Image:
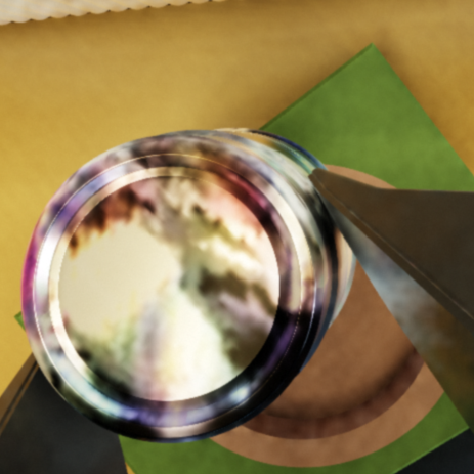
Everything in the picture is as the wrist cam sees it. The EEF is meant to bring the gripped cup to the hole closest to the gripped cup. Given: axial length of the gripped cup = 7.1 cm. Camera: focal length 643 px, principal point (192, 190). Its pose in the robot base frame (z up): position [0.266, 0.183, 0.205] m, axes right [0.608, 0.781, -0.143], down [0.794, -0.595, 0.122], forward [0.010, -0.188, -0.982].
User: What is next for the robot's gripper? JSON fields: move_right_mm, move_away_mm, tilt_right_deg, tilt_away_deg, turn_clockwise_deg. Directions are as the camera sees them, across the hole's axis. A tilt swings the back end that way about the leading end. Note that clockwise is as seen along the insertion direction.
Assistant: {"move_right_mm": 21.3, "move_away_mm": 18.4, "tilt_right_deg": 4, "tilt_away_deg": 8, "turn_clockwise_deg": 0}
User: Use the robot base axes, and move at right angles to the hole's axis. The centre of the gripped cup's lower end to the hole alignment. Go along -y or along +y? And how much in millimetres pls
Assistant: +y, 2.6 mm
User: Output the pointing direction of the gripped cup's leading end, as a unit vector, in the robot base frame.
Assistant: [0.15, -0.03, -0.99]
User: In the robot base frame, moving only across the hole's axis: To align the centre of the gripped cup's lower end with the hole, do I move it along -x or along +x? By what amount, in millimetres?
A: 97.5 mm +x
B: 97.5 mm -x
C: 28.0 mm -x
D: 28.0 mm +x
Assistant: D
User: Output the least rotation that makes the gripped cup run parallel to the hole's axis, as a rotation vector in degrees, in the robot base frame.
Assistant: [2, 9, 0]
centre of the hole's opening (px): (300, 319)
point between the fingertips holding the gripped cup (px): (203, 270)
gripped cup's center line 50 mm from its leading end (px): (187, 271)
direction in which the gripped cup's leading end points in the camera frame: [0.21, 0.02, 0.98]
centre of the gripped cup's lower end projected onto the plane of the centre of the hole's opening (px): (230, 244)
